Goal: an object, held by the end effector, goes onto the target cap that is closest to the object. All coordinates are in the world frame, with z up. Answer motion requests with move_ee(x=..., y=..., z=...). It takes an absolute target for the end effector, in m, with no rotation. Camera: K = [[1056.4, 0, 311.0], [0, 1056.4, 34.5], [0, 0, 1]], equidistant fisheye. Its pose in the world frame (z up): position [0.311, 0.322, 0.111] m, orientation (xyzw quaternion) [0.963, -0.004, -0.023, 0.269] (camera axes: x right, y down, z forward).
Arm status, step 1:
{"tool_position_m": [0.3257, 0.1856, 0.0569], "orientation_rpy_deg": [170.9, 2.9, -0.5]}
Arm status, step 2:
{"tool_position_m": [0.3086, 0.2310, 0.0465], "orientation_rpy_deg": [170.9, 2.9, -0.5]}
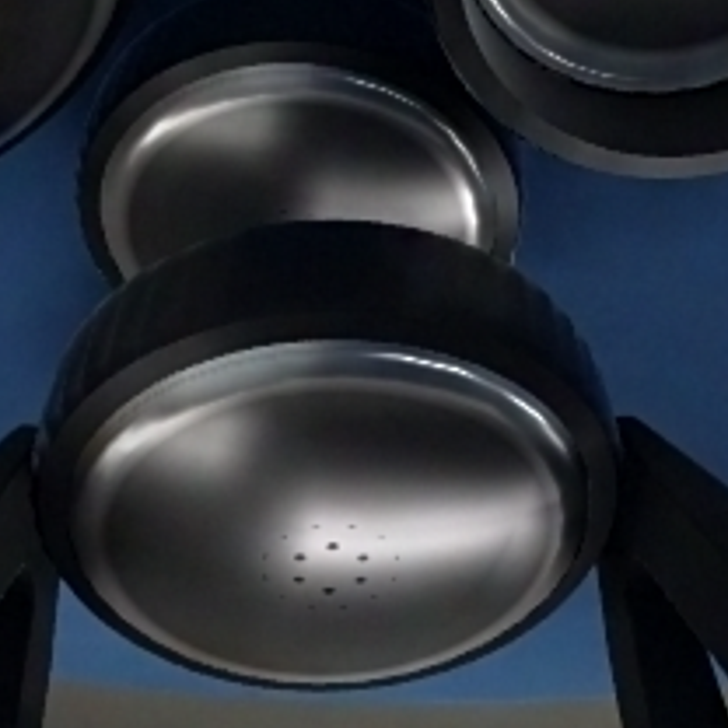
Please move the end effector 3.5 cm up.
move_ee(x=0.3086, y=0.2310, z=0.0815)
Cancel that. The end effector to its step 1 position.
move_ee(x=0.3257, y=0.1856, z=0.0569)
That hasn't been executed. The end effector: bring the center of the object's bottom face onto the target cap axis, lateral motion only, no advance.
move_ee(x=0.3040, y=0.2334, z=0.0465)
